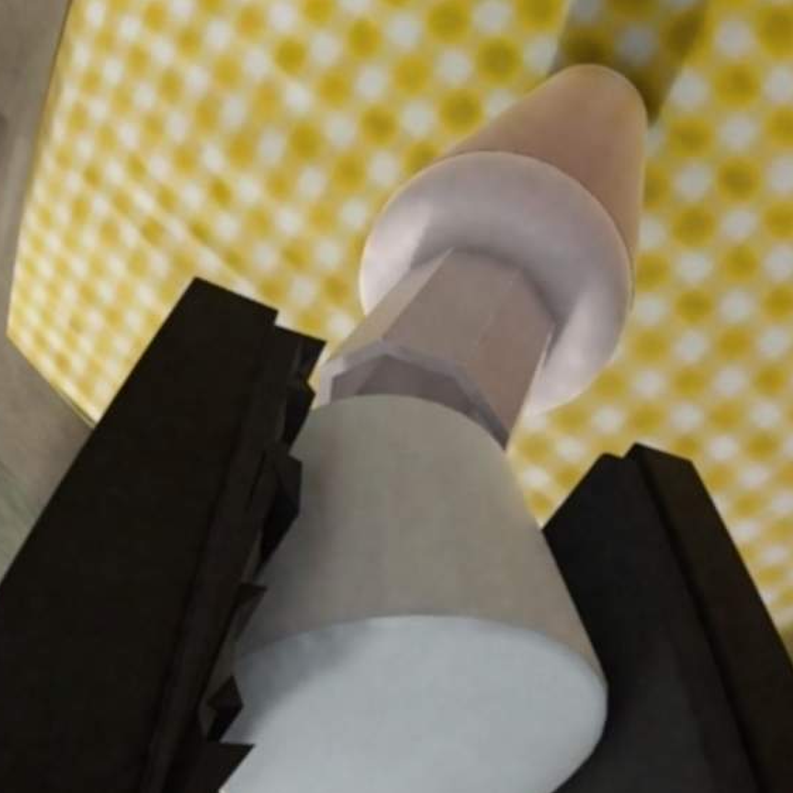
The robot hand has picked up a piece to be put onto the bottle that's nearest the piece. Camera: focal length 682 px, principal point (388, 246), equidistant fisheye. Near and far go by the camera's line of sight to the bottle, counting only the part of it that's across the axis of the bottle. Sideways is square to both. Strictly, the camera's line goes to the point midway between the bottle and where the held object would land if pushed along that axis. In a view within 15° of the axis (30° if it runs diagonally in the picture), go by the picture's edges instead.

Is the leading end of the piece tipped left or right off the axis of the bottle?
left

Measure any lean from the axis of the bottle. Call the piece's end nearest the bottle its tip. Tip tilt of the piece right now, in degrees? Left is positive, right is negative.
+19°

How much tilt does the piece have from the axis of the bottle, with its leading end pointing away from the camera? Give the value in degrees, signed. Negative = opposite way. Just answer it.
21

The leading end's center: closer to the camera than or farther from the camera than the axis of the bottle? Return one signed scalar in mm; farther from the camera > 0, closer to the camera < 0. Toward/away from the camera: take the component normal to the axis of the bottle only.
3.0

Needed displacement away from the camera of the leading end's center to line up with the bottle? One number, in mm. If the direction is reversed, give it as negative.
-3.0

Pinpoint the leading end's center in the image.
(378, 520)

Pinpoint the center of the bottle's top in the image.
(404, 433)

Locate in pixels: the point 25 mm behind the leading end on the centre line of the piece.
(400, 747)

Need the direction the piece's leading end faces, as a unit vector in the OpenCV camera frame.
[-0.06, -0.22, 0.97]

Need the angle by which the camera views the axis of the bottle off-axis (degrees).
44°

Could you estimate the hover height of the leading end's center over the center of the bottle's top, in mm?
8.4 mm

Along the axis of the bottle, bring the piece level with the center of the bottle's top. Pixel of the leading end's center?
(411, 463)

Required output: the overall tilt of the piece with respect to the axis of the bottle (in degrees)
28°
